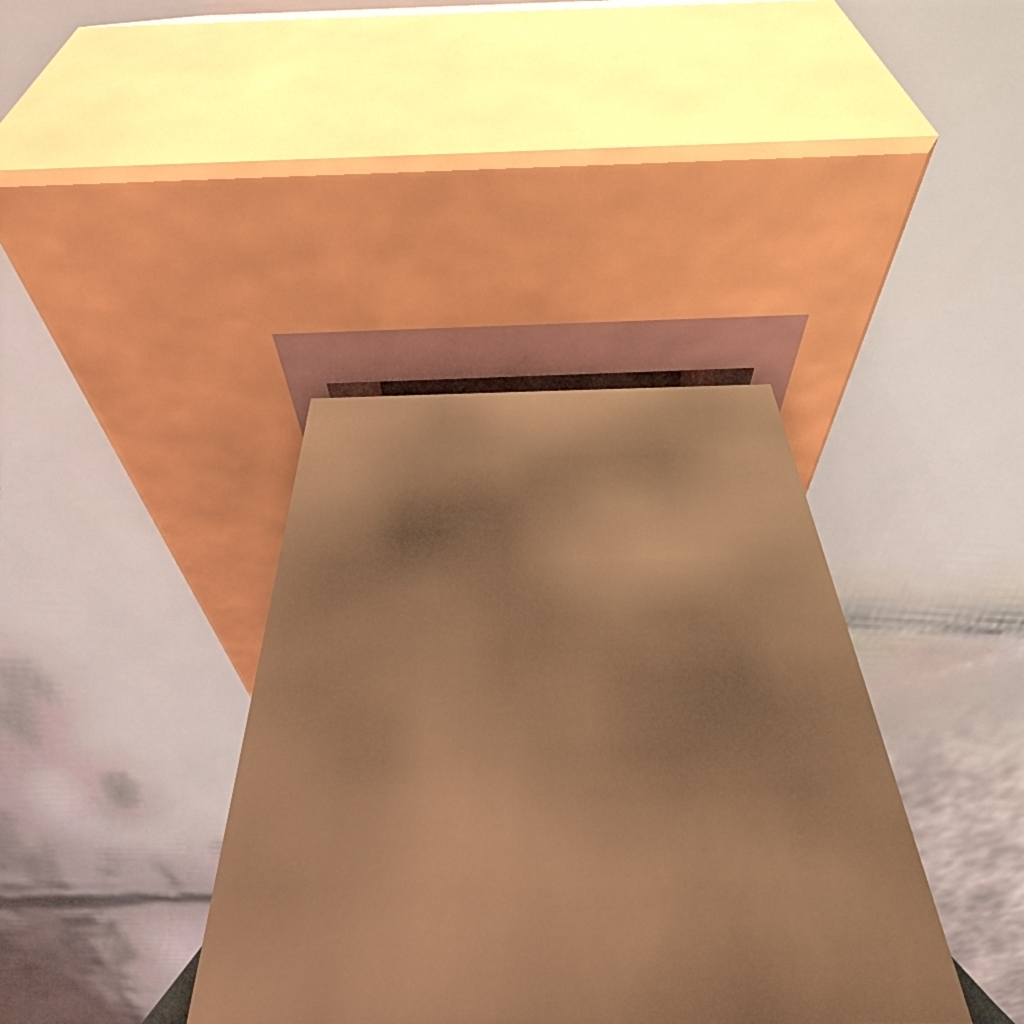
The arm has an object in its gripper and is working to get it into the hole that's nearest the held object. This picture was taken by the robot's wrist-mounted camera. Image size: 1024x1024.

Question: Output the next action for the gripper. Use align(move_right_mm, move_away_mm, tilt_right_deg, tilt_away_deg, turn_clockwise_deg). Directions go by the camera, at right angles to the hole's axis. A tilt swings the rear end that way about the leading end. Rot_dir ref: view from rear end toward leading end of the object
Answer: align(0.1, 4.3, 1, -1, 0)

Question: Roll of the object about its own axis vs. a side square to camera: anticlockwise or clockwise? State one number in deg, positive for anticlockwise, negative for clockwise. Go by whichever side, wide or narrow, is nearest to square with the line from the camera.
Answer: -1
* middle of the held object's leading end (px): (540, 595)
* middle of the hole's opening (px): (539, 576)
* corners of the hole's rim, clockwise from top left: (326, 383), (754, 367), (671, 695), (407, 705)
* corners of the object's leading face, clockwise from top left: (311, 398), (770, 384), (676, 712), (404, 720)
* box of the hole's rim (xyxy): [326, 367, 754, 705]
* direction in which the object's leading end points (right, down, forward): [-0.02, -0.77, 0.63]
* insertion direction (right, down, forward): [-0.03, -0.76, 0.65]

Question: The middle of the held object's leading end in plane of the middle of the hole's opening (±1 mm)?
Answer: no
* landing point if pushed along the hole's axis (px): (538, 560)
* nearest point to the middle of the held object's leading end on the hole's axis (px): (542, 611)
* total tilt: 1 deg
